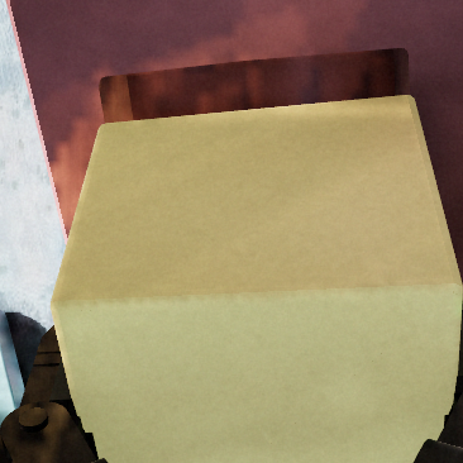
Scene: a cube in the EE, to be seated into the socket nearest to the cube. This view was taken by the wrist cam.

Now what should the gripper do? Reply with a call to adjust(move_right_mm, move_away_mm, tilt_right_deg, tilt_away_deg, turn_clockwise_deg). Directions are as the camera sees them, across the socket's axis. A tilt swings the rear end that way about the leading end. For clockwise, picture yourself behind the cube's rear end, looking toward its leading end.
adjust(-0.2, -6.3, -2, -5, -2)
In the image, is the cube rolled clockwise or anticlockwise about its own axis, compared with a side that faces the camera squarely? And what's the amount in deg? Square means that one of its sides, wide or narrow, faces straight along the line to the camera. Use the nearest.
anticlockwise, 3.3 degrees
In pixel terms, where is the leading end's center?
(263, 239)
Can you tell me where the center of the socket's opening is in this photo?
(263, 204)
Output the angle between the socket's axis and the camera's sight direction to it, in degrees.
26.6 degrees
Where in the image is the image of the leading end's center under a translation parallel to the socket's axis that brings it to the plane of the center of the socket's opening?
(264, 227)
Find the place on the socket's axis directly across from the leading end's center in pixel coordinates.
(263, 216)
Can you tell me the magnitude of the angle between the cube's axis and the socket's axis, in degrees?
5.7 degrees
